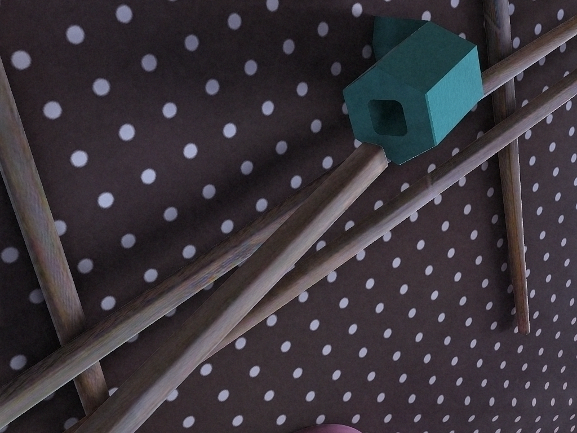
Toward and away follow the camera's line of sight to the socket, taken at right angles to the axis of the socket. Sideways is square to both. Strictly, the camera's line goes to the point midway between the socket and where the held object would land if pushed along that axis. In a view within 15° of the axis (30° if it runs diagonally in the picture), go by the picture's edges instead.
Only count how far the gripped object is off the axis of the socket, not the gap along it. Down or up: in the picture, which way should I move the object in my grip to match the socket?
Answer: up
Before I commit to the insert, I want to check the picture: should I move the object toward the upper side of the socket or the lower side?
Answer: Move it toward the upper side in the picture.
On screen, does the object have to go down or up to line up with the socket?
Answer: Up
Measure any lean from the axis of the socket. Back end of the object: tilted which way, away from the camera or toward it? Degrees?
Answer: Away from the camera, 10.5°
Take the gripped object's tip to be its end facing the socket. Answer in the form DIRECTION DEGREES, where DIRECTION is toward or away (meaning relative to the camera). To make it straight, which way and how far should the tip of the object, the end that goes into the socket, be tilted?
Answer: away 10.5
